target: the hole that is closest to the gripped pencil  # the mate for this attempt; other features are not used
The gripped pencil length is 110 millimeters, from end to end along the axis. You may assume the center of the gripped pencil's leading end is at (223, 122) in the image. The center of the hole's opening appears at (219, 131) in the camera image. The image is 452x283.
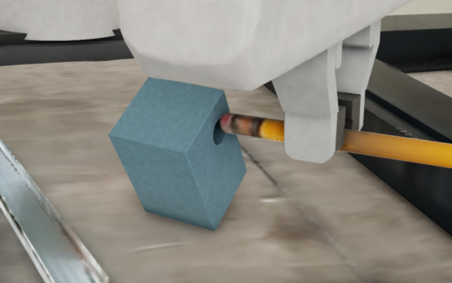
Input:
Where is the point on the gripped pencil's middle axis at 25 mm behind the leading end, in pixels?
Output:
(280, 130)

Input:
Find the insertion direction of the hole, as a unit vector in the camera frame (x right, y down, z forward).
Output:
[-0.89, -0.20, 0.42]

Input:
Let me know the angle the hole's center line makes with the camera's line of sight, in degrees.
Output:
65 degrees

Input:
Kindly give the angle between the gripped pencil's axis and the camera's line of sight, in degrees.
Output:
63 degrees

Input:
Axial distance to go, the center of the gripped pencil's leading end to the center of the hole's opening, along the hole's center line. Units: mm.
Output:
0.5 mm

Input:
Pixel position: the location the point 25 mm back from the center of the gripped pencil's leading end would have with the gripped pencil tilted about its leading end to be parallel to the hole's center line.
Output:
(280, 134)

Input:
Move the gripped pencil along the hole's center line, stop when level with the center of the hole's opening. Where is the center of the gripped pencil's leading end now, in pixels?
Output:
(222, 121)

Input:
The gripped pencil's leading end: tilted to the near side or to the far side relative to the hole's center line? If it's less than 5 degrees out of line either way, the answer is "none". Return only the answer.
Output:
none

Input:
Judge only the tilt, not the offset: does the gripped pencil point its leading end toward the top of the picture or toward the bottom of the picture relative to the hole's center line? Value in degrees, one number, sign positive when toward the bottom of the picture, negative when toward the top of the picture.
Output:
3

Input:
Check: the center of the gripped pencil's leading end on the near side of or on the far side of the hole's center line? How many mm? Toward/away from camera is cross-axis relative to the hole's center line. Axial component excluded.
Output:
Far side, 0.6 mm

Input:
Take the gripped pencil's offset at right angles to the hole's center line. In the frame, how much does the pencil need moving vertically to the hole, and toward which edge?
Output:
3.9 mm, toward the bottom edge

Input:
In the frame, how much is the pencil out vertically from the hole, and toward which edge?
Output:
3.9 mm, toward the top edge
